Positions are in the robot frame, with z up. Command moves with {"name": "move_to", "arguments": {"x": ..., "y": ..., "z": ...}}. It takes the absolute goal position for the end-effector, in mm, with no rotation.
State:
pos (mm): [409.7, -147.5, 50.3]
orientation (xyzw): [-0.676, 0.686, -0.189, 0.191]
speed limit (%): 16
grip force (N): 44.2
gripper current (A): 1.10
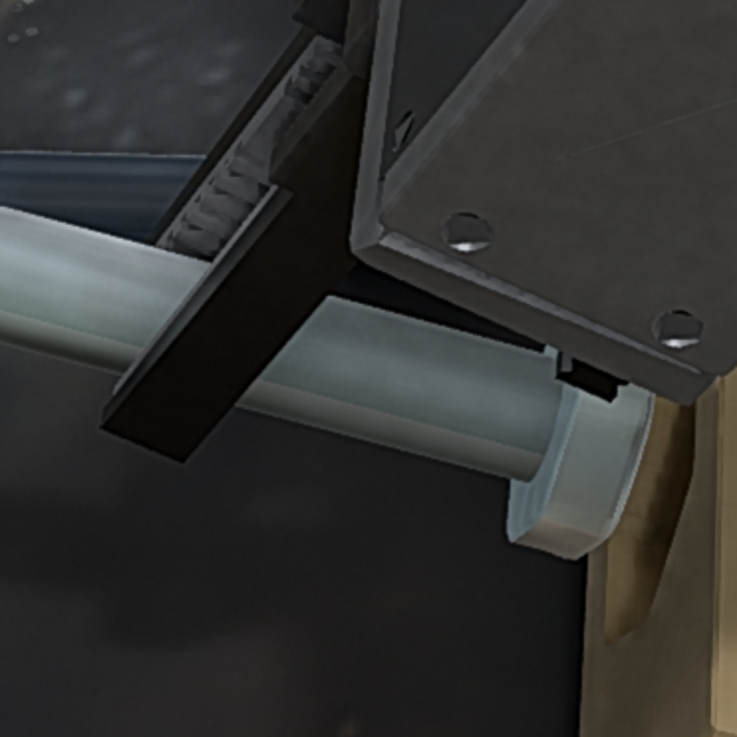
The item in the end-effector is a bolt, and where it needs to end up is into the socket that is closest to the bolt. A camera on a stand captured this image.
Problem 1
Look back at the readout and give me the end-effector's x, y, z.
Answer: [409.7, -147.5, 50.3]
